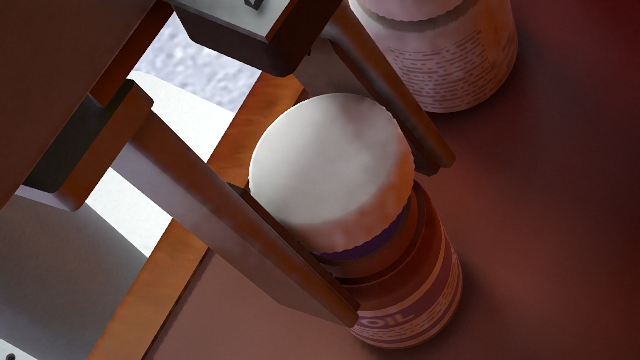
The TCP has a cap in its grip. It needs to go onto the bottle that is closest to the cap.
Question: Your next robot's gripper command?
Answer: Swing the cap's top 6 degrees right and 11 degrees down in the image, pivoting on its leading end. Move the cap 2.6 mm down in the image. Then guide it straight on.
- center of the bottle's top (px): (345, 203)
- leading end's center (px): (338, 182)
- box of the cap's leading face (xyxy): [264, 116, 414, 253]
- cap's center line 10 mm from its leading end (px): (323, 159)
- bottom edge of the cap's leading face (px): (333, 252)
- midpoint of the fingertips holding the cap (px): (366, 229)
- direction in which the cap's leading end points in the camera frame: [0.34, 0.52, 0.79]
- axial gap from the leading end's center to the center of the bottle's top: 7.0 mm
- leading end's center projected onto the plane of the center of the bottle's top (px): (344, 193)
